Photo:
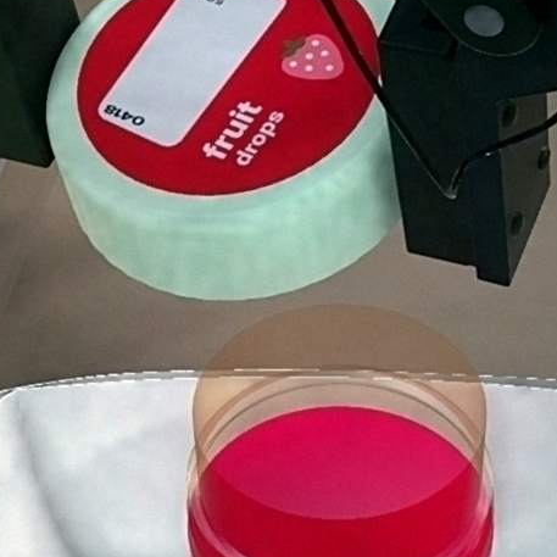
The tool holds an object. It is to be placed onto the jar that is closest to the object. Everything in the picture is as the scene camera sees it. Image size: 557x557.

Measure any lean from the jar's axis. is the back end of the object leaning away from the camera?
no

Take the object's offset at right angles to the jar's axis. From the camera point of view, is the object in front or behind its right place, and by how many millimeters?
Behind, 15.2 mm

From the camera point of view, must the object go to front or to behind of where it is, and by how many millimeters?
To front, 15.2 mm

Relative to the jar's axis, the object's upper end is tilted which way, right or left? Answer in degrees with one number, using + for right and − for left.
-6.9

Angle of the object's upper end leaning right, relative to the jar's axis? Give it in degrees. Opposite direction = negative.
-6.9

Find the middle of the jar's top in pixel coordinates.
(338, 405)

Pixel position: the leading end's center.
(246, 152)

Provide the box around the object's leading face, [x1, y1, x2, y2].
[69, 16, 429, 301]

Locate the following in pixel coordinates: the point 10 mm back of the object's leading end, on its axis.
(236, 109)

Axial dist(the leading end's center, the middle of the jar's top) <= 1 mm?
No

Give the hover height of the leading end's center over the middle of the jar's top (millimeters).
40.6

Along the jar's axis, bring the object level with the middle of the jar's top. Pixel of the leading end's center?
(254, 340)
